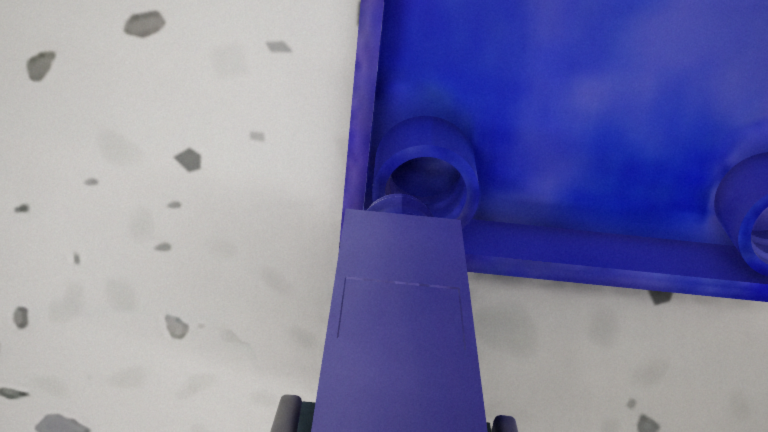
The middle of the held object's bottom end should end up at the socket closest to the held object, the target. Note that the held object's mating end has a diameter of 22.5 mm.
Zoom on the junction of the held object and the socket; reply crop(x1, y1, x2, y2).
crop(180, 122, 490, 432)
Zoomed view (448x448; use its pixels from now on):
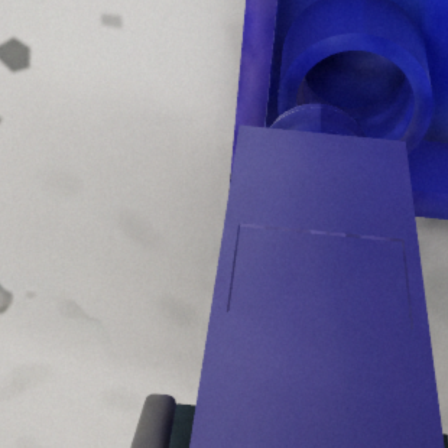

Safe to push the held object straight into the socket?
Not yet. Tilt the held object's rear end 2 degrees further from the camera, pivoting on its leading end. Shift the held object 8.1 mm to the right and 2.1 mm nearer to the camera. Then guide it straight in.
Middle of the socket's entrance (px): (355, 105)
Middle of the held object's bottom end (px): (315, 149)
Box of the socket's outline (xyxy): [295, 50, 414, 158]
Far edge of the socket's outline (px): (354, 158)
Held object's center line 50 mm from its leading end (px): (312, 275)
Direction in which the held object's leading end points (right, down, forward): [0.02, -0.41, 0.91]
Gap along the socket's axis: 16.4 mm
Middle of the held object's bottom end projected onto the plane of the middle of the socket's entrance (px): (316, 114)
